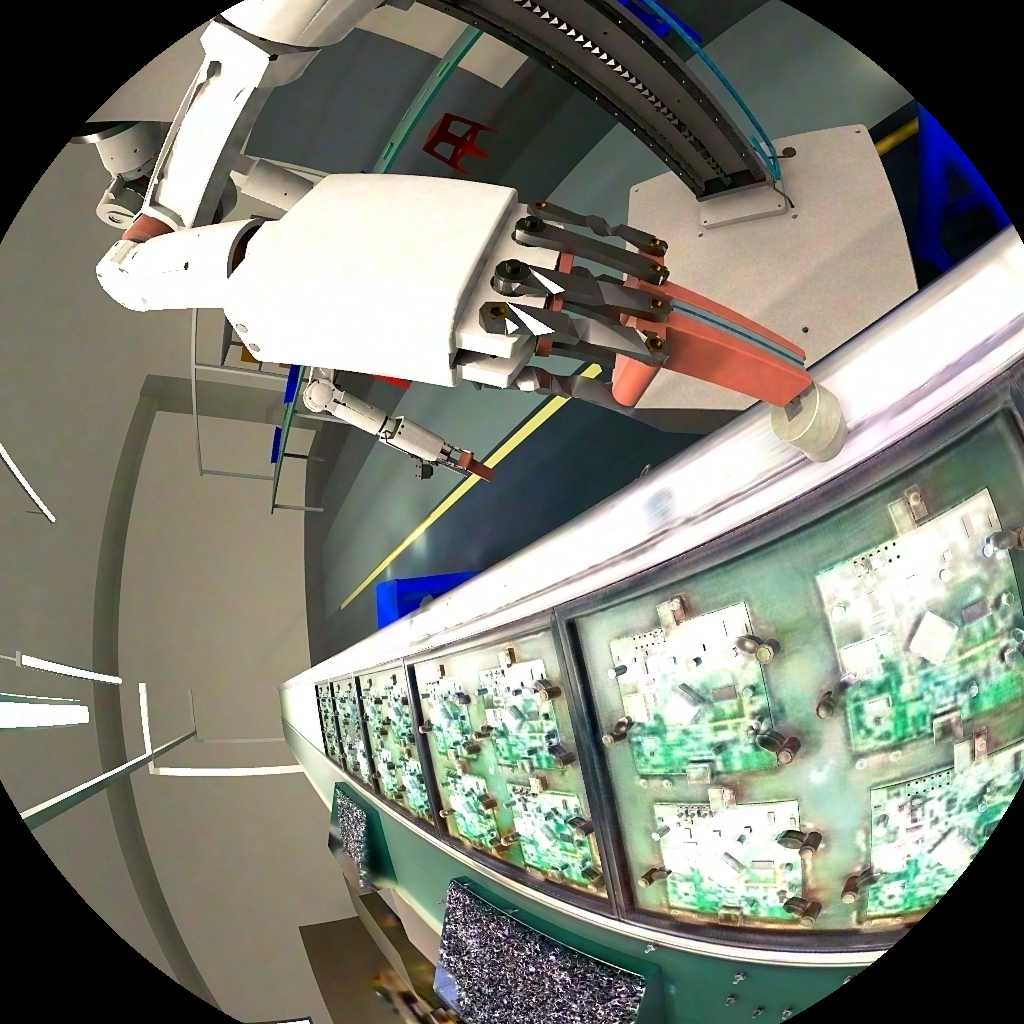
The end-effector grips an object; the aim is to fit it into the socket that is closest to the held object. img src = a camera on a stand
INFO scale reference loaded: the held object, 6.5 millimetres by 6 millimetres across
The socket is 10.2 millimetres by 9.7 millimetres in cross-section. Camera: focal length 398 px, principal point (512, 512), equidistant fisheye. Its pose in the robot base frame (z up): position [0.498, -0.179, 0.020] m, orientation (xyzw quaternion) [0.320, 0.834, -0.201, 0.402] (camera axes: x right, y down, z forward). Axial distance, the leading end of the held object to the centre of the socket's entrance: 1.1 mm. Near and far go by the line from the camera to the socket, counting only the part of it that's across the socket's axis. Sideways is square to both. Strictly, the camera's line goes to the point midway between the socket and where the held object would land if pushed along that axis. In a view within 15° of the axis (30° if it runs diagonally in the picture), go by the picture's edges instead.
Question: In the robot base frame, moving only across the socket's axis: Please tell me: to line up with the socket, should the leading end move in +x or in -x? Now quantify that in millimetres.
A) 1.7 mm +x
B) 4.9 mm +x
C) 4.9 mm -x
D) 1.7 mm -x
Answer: B
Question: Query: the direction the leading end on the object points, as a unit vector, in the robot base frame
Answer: [-0.25, 0.51, -0.83]
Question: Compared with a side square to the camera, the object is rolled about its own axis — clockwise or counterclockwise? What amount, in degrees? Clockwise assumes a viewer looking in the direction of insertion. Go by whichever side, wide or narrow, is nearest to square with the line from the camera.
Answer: clockwise, 30.8°
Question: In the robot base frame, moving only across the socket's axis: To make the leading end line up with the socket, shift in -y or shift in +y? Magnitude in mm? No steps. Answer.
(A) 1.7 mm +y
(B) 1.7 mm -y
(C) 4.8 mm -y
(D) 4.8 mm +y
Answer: A
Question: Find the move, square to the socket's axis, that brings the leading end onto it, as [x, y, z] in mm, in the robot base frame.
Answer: [4.9, 1.7, -0.3]
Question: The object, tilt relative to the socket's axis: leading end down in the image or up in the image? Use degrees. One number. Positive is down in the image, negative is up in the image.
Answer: -1.5
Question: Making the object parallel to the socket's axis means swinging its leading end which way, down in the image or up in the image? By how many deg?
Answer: down, 1.5°
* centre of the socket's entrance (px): (793, 407)
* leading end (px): (795, 395)
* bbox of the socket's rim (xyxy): [783, 392, 803, 422]
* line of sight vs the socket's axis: 51.7°
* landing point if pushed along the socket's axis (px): (796, 396)
